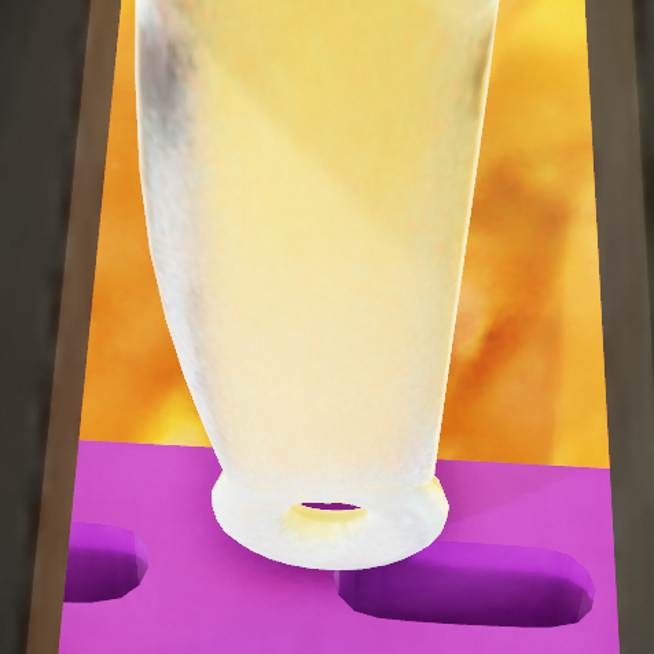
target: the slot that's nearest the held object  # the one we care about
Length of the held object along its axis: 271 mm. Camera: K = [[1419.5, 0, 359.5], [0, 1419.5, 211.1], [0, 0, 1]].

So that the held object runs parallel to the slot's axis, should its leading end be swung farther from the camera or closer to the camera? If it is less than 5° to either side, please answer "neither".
Closer
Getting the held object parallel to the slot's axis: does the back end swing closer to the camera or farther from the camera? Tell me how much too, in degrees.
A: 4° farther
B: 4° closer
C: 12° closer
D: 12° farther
D
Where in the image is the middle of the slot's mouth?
x=464, y=582
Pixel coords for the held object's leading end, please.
x=329, y=556
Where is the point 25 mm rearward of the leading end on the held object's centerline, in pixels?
x=331, y=427
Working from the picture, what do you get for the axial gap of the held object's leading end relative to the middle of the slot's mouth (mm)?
3.2
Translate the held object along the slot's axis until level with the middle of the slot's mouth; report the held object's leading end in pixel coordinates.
x=328, y=576
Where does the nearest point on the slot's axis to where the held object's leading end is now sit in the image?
x=467, y=562
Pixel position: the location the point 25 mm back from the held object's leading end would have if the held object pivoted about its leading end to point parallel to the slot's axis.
x=335, y=381
